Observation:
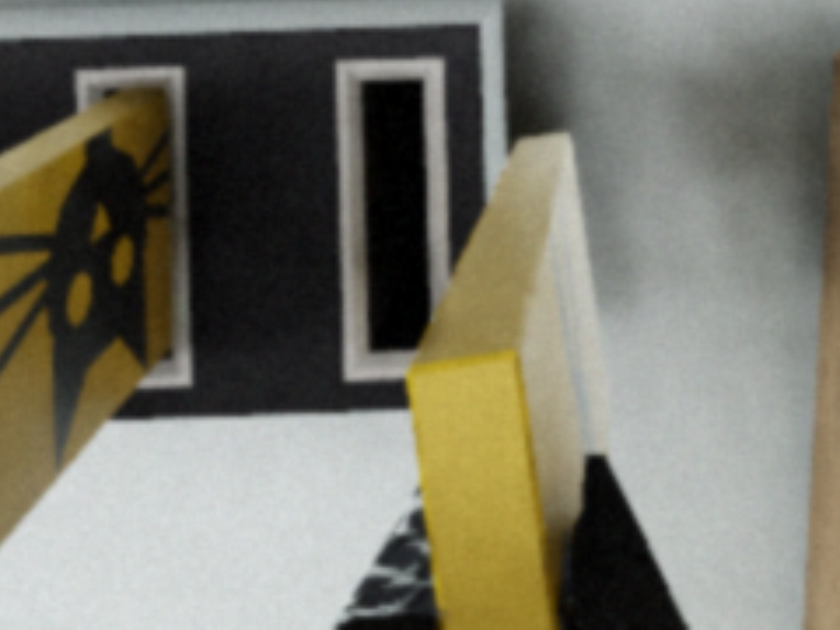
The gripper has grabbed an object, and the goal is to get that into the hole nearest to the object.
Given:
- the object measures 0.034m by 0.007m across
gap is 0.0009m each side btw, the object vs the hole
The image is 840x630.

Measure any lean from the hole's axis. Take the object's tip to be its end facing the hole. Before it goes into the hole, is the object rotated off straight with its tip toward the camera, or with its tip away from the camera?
It's rotated with its tip away from the camera.
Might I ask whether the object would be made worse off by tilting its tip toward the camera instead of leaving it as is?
No
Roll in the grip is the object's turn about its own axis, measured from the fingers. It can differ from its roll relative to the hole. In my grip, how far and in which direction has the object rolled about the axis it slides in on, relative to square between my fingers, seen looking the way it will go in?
7° counterclockwise
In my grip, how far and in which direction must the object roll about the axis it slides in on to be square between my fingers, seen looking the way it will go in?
7° clockwise
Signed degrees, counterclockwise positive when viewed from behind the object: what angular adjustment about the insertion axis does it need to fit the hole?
-7
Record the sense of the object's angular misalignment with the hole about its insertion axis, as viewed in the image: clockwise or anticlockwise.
anticlockwise
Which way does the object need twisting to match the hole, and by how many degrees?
Clockwise, 7°
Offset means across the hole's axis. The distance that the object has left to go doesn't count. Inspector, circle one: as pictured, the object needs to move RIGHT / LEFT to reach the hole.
Left
